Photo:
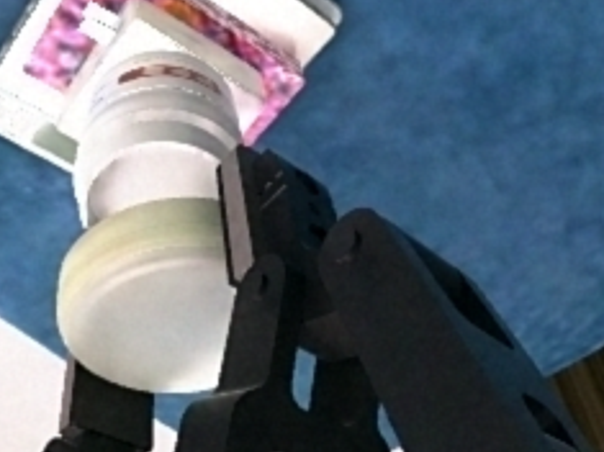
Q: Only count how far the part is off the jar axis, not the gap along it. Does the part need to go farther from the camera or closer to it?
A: Farther from the camera, by 2 mm.
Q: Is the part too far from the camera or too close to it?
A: Too close to the camera, by 2 mm.
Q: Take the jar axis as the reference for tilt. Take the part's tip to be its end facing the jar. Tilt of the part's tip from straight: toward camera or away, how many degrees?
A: Toward, 2°
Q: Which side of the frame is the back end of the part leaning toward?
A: Right
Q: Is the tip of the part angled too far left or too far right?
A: Too far left
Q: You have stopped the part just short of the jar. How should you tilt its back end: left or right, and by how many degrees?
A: Left, 3°
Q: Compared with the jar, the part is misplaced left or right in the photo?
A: Right
